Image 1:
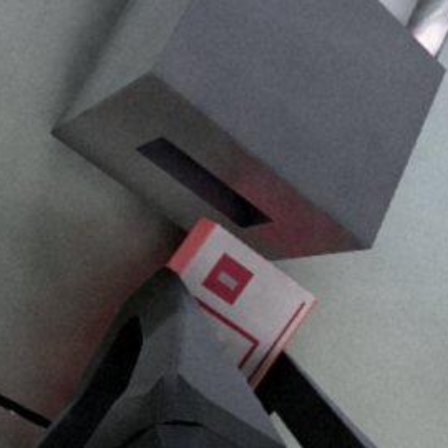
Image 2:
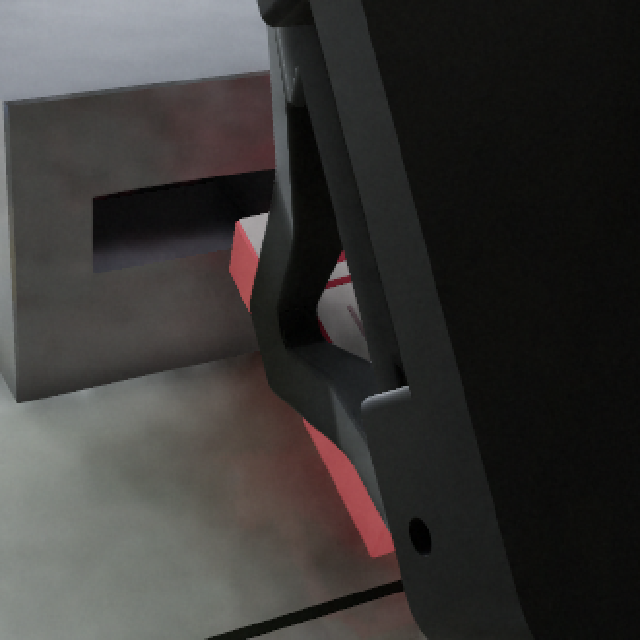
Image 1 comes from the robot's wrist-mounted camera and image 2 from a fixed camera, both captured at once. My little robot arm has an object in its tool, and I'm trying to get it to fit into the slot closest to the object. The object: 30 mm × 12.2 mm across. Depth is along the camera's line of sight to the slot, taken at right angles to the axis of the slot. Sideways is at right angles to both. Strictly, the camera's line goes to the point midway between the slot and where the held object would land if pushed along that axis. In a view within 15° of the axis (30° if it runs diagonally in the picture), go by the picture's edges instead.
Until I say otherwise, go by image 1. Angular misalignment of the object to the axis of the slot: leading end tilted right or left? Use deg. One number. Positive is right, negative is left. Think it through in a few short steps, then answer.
Leading end at (260, 257)
10 mm back along its center line: (234, 293)
If it were straight, that would be at (242, 295)
The difference has a component of 7.4 px left
At about 4.47 px/mm, that's 7.4 / 4.47 = 1.7 mm
Its rear end leans asin(1.7 / 10) = 10° that way, so its leading end points right
=> 10
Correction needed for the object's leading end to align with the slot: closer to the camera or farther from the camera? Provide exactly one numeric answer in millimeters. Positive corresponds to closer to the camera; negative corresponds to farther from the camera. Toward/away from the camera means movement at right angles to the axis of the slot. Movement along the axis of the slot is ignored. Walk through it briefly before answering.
Image 1: leading end at (260, 257), slot at (205, 185)
Image 2: leading end at (318, 223), slot at (187, 219)
Let g be the gap along the axis, d the offset away from image 1's camera, and s the offset to the right in image 1
s ≈ 17.8 mm
In image 1 it looks 8.6 mm out along the axis: 0.92 g + 0.4 d - 0.02 s = 8.6
In image 2 it looks 14.7 mm out along the axis: 0.59 g + 0.78 d + 0.19 s = 14.7
Solving: g = 5.1 mm, d = 10.6 mm
=> 10.6
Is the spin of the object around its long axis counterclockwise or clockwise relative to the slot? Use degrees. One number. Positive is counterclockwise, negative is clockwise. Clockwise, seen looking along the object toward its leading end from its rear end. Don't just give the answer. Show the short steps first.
Across its leading end, its midline runs from (208, 219) to (309, 294)
Matched to the slot, that would run from (210, 220) to (305, 292)
So it's rolled about 7° counterclockwise
=> 7
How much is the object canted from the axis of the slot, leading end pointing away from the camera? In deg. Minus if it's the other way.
-18
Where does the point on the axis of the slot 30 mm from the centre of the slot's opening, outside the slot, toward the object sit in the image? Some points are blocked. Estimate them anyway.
(142, 307)
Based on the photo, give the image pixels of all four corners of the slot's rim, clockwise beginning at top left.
(134, 148), (163, 135), (275, 221), (241, 228)
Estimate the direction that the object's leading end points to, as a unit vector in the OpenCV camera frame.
[0.58, -0.81, 0.00]
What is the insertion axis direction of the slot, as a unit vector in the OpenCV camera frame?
[0.41, -0.86, 0.30]
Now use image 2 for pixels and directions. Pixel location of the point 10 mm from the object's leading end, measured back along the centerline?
(344, 270)
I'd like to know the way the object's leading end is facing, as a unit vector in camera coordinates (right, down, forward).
[-0.37, -0.76, 0.54]
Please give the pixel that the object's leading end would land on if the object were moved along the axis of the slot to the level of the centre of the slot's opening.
(302, 209)
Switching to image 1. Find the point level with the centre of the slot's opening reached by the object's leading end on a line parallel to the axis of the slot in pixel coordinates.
(269, 238)
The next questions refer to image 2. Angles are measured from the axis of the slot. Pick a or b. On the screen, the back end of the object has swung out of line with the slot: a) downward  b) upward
a
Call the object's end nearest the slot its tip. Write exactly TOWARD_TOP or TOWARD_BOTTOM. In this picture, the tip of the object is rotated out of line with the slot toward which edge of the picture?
TOWARD_TOP
